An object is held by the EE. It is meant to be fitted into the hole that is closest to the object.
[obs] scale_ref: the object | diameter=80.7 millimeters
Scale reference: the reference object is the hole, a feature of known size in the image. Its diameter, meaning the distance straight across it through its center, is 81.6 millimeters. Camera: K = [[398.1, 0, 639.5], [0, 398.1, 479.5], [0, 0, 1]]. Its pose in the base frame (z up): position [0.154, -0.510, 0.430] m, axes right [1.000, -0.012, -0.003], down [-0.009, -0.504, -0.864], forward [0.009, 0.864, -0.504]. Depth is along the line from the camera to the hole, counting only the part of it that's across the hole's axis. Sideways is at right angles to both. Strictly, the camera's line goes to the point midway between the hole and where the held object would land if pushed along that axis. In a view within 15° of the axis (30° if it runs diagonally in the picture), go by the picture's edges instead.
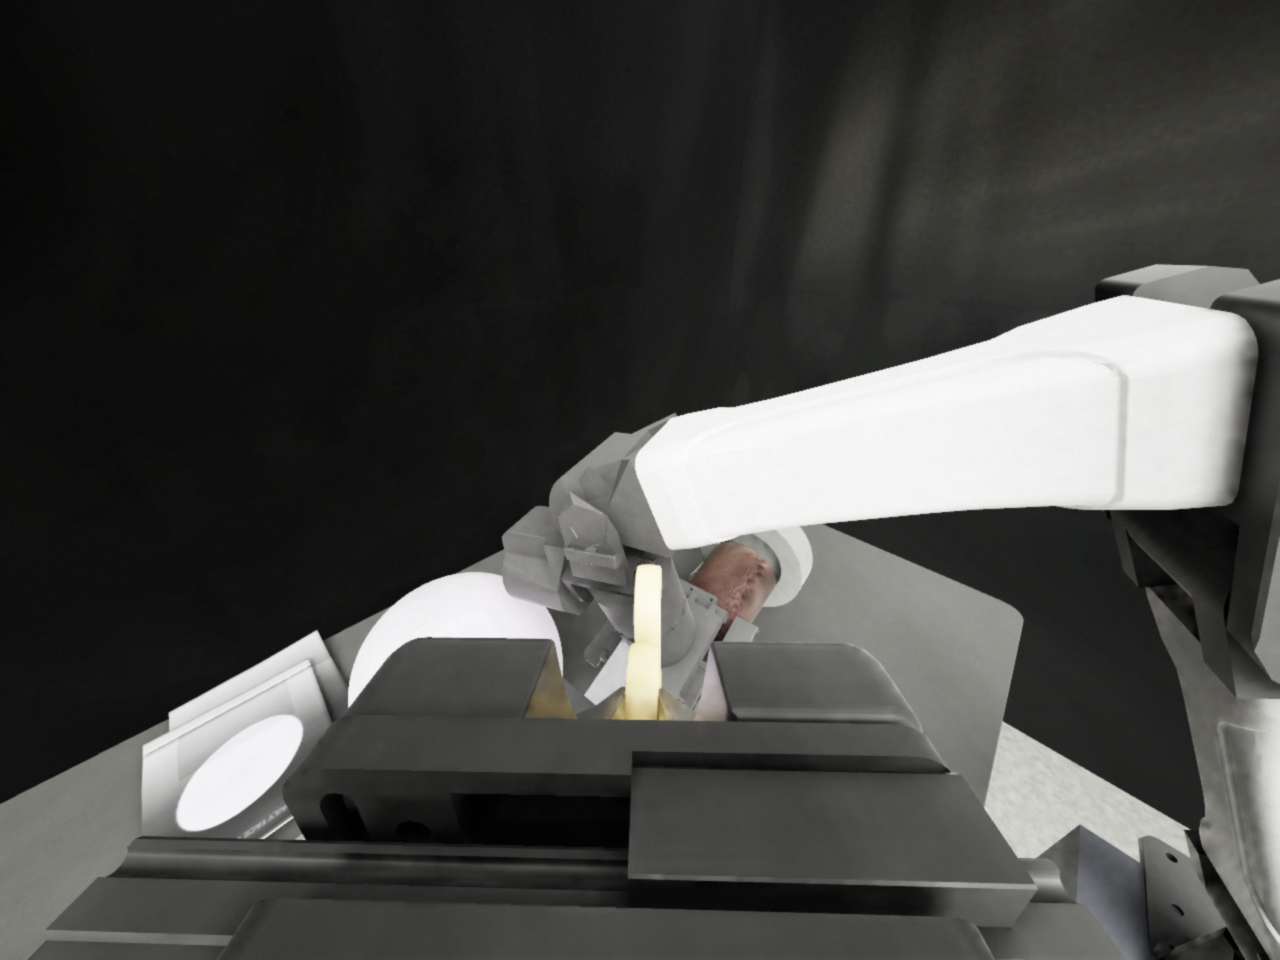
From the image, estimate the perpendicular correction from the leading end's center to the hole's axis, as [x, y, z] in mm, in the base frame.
[-0.1, 0.1, 3.4]

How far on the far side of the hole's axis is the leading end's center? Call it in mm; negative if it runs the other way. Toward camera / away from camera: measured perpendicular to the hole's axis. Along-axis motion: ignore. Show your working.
Leading end at (742, 569), hole at (746, 561)
Gap along the axis ≈ 12.1 mm
Pushed straight in, it lands at (746, 563)
Its miss has a component of 1.9 px to the far side
Scale that way ≈ 0.61 px/mm
Offset = 1.9 / 0.61 = 3.1 mm
So: 3.1

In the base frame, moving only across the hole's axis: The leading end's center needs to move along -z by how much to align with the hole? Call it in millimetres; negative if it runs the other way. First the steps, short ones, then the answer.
Move right ≈ -1.3 mm, along [0.73, -0.58, -0.35]
Move to the far side ≈ -3.2 mm, along [-0.28, 0.22, -0.94]
z: -1.3 × -0.35 + -3.2 × -0.94 = 3.5 mm
So: -3.5

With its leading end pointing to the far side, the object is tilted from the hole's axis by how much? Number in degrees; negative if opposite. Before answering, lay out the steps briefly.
Leading end at (742, 569)
50 mm back along its center line: (721, 598)
If it were straight, that would be at (721, 594)
The difference has a component of 3.5 px to the far side
At about 0.6 px/mm, that's 3.5 / 0.6 = 5.8 mm
Its back end leans asin(5.8 / 50) = 7° that way, so its leading end points to the near side
So: -7

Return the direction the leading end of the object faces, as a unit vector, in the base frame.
[0.61, 0.78, 0.13]

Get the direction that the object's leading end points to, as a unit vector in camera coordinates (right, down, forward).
[0.60, -0.51, 0.61]
